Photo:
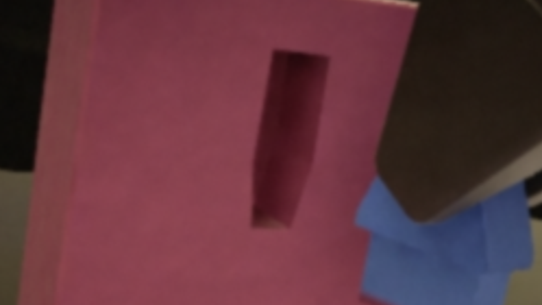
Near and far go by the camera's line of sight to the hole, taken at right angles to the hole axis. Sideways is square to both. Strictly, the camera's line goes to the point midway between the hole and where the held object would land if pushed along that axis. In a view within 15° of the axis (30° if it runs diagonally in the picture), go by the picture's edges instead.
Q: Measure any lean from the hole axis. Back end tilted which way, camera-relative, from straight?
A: Away from the camera.
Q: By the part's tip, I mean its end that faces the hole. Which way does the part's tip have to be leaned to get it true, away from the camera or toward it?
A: Away
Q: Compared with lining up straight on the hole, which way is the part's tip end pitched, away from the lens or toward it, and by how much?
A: Toward the lens, 13°
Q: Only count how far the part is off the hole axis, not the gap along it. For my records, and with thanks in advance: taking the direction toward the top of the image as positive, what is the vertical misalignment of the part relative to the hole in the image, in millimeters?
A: -1.3 mm
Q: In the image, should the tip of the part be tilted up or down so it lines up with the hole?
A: up
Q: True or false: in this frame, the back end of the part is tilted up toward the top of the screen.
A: True
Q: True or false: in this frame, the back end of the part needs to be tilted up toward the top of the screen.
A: False
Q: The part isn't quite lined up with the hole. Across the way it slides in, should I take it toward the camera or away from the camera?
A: toward
